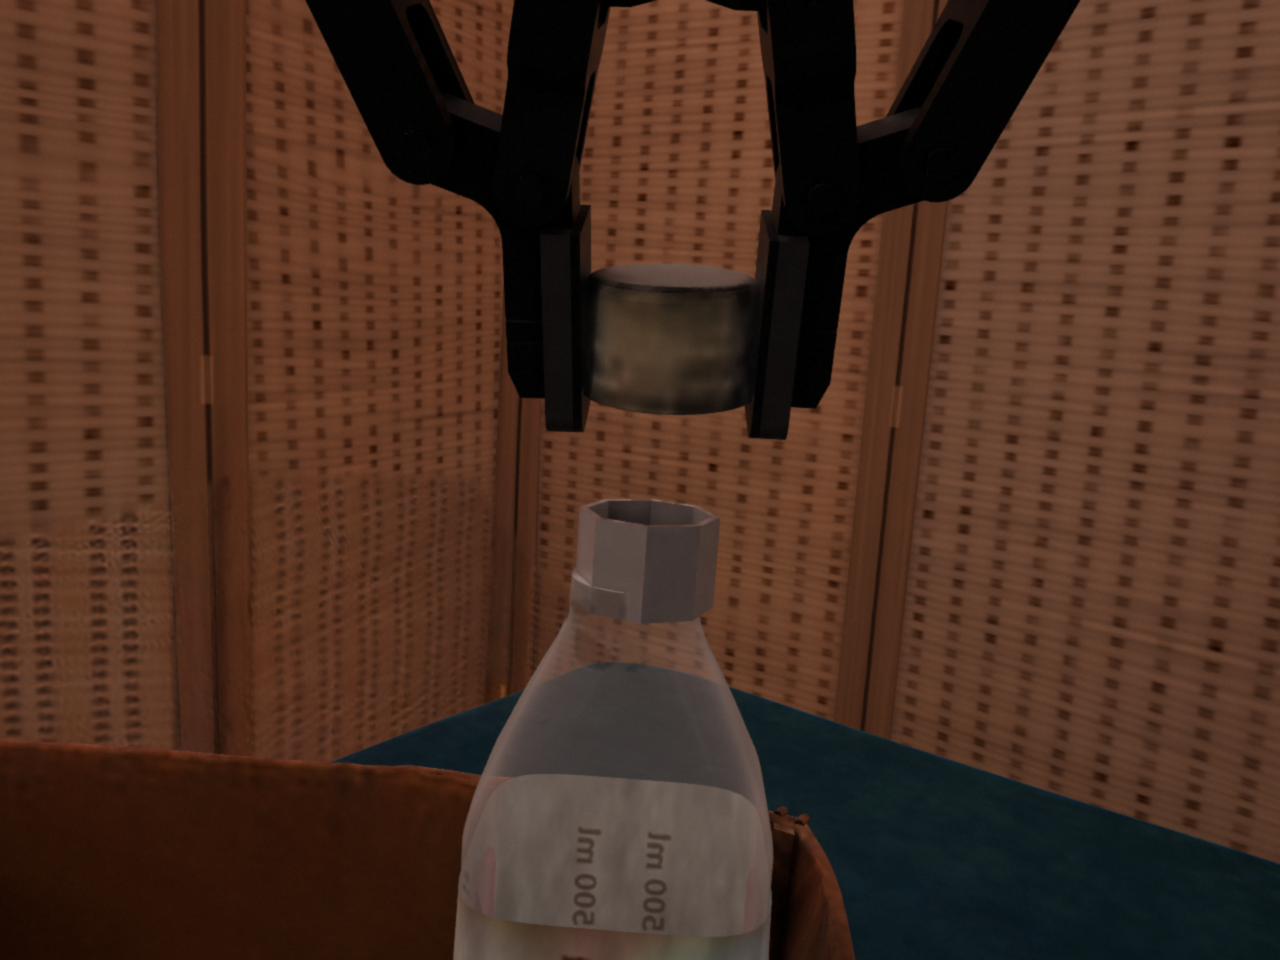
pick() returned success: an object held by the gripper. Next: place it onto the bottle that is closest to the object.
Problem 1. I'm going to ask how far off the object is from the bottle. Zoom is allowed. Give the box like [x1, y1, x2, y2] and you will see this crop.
[420, 250, 840, 670]
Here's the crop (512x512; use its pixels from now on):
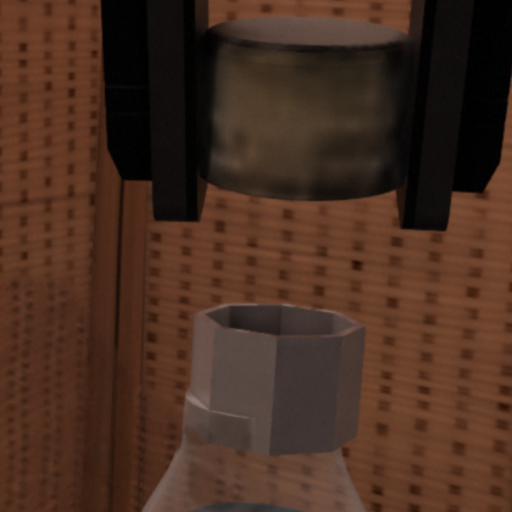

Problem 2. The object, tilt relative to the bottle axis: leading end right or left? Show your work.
Leading end at (302,171)
20 mm back along its center line: (307,39)
If it were straight, that would be at (311,38)
The difference has a component of 3.7 px left
At about 6.76 px/mm, that's 3.7 / 6.76 = 0.5 mm
Its tail end leans asin(0.5 / 20) = 1° that way, so its leading end points right
Answer: right

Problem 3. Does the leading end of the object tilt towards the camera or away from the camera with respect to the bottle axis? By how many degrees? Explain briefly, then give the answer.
If it were straight, the object would be seen about 85° from end-on
It's seen about 75° from end-on
Its tail end leans 85 - 75 = 10° towards the camera, so its leading end points away from the camera
Answer: away, 10°
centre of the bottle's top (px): (279,319)
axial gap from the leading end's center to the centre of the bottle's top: 22.9 mm
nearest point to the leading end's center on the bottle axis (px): (289,171)
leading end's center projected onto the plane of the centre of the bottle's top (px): (293,319)
